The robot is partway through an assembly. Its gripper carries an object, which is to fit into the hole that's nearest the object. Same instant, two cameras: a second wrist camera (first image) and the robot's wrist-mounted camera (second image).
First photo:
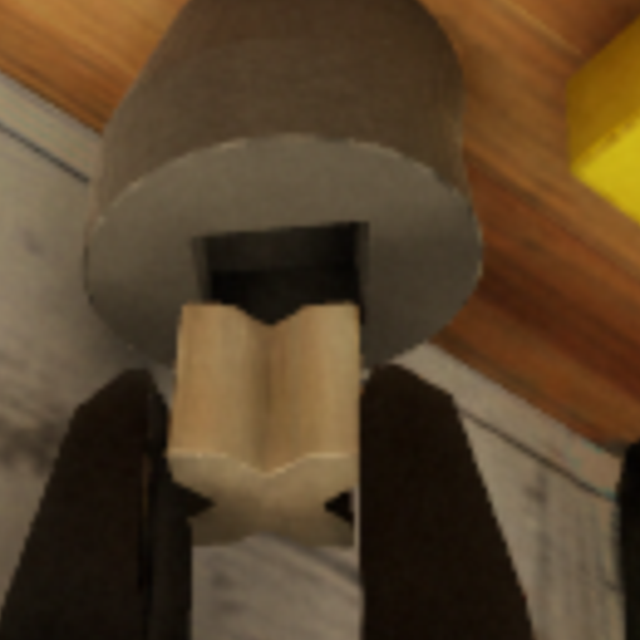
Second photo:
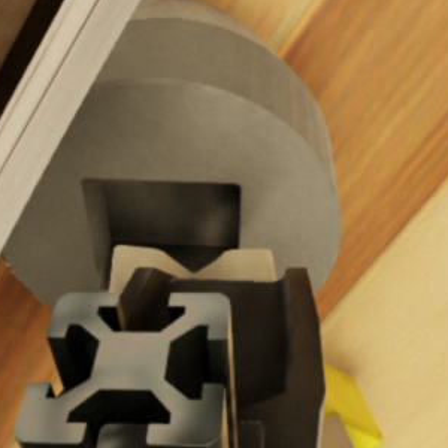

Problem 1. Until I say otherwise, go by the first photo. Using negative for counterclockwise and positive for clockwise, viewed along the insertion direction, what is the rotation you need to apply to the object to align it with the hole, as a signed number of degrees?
-3°
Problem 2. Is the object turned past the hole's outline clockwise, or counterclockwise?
clockwise
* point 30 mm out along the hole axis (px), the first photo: (294, 446)
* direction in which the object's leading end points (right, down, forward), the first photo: [0.04, -0.71, 0.70]
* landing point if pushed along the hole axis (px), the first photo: (264, 261)
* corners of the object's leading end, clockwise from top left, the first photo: (181, 300), (357, 302), (347, 405), (193, 402)
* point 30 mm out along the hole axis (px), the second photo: (147, 368)
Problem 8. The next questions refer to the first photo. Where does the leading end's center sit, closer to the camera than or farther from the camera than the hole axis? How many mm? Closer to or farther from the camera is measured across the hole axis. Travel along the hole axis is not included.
closer, 6.2 mm
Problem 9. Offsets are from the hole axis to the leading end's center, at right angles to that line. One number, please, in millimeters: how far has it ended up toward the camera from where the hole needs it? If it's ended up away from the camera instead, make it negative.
+6.2 mm
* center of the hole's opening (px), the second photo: (165, 241)
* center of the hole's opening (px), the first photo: (283, 283)
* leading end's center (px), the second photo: (191, 302)
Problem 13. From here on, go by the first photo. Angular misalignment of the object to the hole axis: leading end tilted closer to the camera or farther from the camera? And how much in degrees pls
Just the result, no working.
farther, 5°
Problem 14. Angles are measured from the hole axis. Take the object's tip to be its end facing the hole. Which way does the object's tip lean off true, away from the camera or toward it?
Away
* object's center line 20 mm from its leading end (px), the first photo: (267, 474)
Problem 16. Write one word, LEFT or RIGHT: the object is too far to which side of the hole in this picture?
LEFT
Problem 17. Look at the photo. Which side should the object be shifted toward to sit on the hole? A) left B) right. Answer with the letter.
B
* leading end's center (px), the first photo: (269, 355)
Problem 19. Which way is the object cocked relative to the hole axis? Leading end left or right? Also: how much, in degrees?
right, 4°
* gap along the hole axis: 18.2 mm
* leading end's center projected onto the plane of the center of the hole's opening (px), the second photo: (198, 231)
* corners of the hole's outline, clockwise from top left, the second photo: (80, 177), (243, 183), (237, 294), (99, 289)
